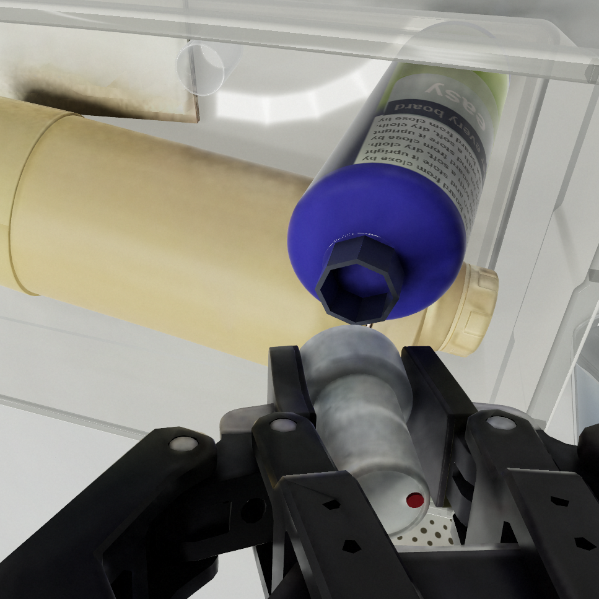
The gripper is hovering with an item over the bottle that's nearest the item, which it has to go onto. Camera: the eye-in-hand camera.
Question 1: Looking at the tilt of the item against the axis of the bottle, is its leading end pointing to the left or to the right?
Left
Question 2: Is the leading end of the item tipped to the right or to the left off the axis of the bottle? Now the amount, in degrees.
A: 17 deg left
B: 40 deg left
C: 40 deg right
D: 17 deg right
A
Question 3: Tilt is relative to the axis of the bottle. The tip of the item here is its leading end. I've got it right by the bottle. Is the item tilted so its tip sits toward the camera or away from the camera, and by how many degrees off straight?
Tip away from the camera, 17°
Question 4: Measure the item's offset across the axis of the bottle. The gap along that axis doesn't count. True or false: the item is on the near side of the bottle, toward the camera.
False
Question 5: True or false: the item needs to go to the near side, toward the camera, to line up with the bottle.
True
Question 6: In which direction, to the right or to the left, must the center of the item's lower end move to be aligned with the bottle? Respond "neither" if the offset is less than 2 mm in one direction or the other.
Left
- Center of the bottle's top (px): x=356, y=294
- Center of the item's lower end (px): x=345, y=374
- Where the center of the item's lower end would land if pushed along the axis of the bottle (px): x=363, y=310
